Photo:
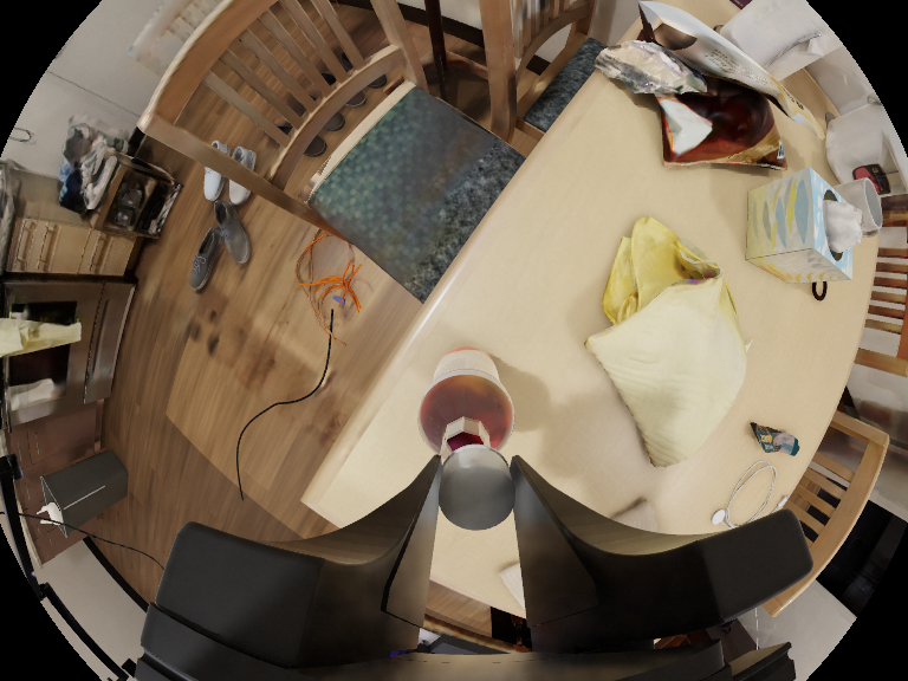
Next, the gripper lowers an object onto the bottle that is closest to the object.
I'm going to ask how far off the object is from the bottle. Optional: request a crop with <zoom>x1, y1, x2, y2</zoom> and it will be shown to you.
<zoom>400, 420, 540, 560</zoom>
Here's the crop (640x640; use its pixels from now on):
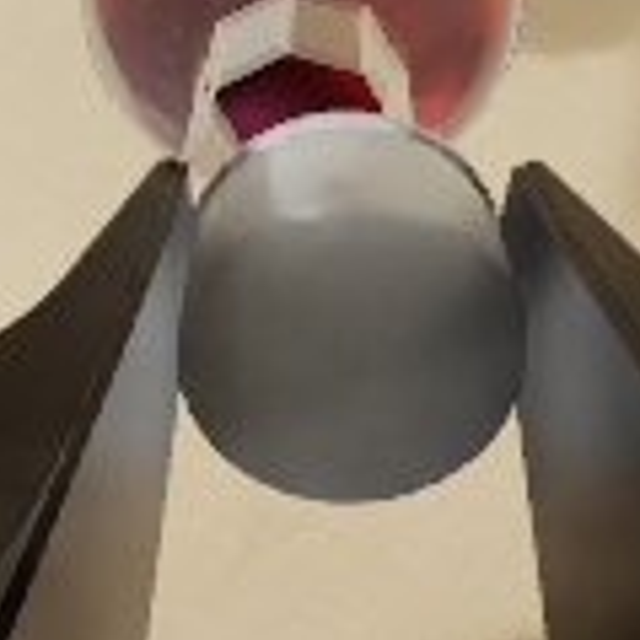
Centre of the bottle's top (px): (297, 147)
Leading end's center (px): (344, 258)
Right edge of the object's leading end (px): (503, 254)
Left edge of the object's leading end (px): (183, 257)
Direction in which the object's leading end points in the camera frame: [0.04, -0.02, 1.00]
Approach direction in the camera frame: [0.05, -0.09, 0.99]
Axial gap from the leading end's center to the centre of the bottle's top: 21.9 mm
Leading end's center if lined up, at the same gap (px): (294, 236)
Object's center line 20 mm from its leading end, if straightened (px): (346, 363)
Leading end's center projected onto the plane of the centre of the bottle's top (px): (341, 167)
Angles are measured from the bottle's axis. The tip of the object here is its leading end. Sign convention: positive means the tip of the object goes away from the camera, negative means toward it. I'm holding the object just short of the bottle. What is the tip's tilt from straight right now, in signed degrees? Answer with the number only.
4
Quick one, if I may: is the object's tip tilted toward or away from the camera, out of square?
Away
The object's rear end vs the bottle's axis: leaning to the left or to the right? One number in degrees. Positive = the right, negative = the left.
1
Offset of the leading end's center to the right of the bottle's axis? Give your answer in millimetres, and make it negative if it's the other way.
5.0
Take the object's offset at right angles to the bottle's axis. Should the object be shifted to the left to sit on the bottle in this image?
Yes
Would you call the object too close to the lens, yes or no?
No
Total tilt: 5°
